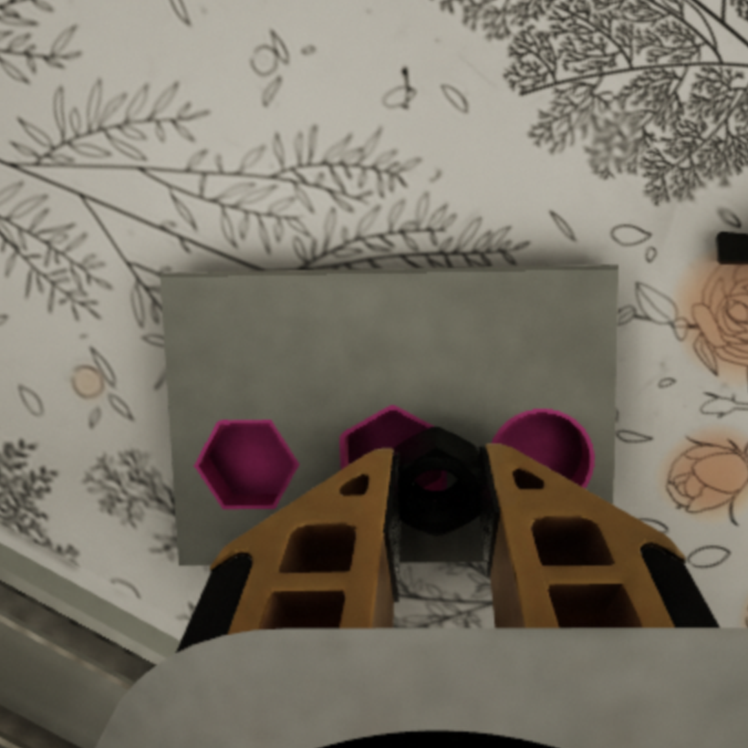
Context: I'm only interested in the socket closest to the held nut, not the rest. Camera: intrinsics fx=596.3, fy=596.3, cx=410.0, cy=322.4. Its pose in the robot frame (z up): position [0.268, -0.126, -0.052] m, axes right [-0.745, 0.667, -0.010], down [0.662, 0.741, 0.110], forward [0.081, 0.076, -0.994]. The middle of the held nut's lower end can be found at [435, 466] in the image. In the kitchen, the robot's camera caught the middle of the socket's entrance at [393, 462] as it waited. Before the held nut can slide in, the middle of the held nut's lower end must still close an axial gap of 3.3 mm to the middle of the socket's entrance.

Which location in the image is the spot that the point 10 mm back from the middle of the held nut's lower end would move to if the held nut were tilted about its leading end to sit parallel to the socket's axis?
[436, 485]
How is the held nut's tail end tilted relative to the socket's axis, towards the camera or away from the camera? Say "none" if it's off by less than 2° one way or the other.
away
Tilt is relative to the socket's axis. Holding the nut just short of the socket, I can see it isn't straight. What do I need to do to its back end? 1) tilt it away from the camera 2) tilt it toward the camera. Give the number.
2
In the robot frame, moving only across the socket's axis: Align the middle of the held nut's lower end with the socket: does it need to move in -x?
no
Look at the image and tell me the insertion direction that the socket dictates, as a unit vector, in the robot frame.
[0.00, 0.00, -1.00]
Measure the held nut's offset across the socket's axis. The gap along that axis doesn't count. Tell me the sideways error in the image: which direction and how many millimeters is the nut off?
Right, 8.9 mm
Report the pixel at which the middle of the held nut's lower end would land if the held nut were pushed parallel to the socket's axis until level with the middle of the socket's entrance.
[434, 461]
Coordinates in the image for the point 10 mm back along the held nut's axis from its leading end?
[436, 494]
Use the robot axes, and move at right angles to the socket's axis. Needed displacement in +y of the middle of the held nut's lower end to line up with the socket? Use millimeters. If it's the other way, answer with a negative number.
-5.7
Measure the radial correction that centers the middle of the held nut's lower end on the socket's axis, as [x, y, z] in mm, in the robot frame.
[6.8, -5.7, 0.0]
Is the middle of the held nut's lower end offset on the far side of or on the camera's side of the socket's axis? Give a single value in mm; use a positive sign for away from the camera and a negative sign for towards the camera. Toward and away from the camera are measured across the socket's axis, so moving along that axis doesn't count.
-0.4
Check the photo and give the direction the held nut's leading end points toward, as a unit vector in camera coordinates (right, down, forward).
[0.01, -0.30, 0.95]
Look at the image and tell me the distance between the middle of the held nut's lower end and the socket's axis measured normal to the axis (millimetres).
8.9 mm
